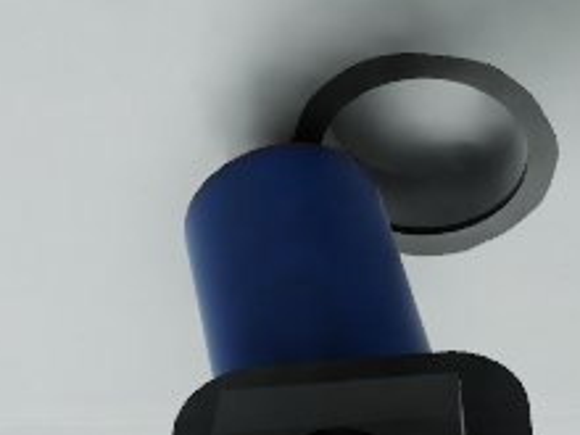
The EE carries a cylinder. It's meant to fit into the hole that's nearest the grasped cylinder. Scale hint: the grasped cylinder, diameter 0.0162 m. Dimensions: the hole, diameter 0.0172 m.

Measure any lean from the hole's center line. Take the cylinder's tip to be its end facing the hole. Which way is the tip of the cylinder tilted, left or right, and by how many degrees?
Left, 13 degrees
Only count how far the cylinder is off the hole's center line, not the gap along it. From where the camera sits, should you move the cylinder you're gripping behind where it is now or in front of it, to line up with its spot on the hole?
In front
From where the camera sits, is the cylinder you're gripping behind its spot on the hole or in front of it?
Behind
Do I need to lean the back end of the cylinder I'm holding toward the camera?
No.
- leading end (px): (281, 217)
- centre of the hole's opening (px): (423, 160)
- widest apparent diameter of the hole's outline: 207 px
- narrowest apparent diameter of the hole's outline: 157 px
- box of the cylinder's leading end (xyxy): [183, 138, 379, 291]
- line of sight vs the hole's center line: 41°
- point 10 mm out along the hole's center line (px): (423, 243)
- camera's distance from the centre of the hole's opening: 14.6 cm
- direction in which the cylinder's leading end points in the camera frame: [-0.15, -0.66, 0.73]
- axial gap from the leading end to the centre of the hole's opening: 6 mm
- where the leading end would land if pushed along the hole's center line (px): (286, 171)
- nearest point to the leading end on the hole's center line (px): (423, 207)
